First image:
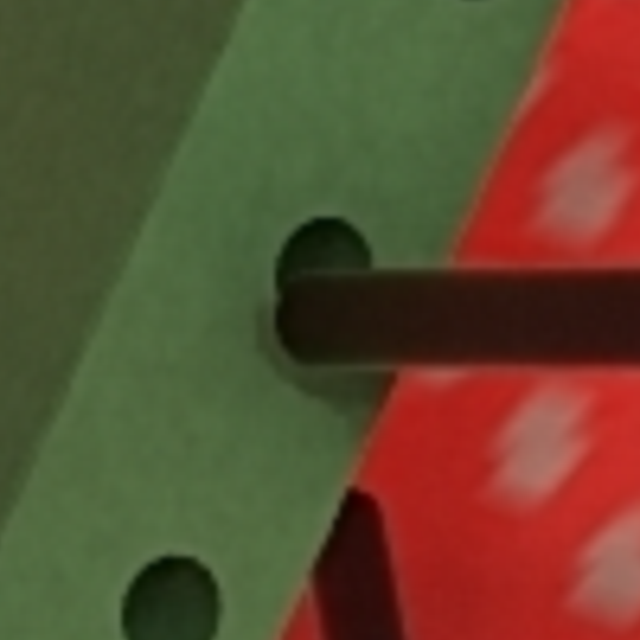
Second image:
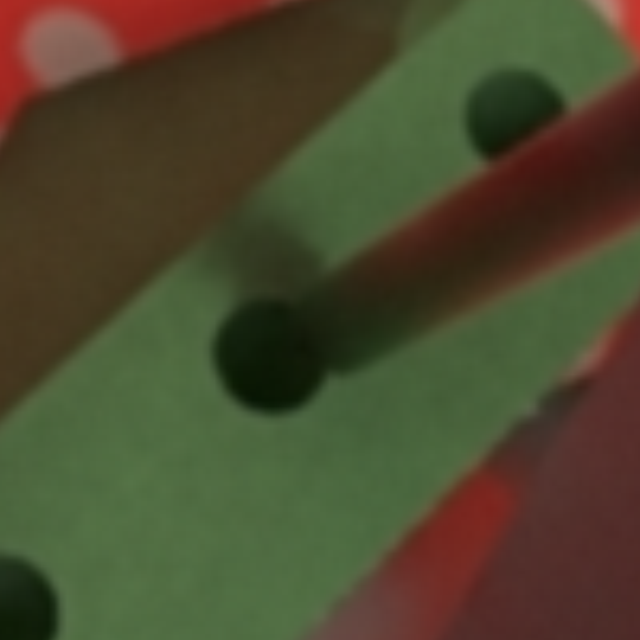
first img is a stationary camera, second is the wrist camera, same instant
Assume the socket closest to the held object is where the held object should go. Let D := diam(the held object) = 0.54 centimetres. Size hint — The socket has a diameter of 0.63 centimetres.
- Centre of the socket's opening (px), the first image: [324, 274]
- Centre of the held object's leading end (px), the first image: [314, 319]
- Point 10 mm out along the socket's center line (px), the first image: [424, 294]
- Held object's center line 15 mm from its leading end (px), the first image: [472, 318]
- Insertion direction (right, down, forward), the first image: [-0.51, -0.08, 0.86]
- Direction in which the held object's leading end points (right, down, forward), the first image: [-0.53, 0.03, 0.85]
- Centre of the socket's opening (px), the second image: [270, 356]
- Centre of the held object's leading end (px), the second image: [338, 325]
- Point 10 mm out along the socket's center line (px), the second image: [327, 311]
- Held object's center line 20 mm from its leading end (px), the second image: [441, 265]
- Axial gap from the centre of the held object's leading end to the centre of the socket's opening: 3 mm
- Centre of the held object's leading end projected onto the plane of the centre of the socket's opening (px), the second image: [322, 338]
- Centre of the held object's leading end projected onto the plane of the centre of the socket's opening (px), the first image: [286, 313]
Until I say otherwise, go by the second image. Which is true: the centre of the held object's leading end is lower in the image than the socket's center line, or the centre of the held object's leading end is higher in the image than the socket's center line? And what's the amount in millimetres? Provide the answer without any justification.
1 mm higher
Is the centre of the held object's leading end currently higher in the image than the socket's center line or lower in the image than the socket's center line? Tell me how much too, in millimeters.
1 mm higher
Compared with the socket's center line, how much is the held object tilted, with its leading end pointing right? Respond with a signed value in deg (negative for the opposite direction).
3.5
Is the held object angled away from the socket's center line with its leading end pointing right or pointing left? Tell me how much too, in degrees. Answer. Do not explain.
3.5° right
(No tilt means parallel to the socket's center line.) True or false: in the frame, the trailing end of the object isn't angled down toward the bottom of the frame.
False
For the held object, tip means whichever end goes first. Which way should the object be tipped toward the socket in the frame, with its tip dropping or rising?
dropping
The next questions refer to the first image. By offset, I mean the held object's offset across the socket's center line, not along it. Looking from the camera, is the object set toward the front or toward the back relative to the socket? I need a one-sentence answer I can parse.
It is set toward the front.
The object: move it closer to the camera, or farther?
Farther
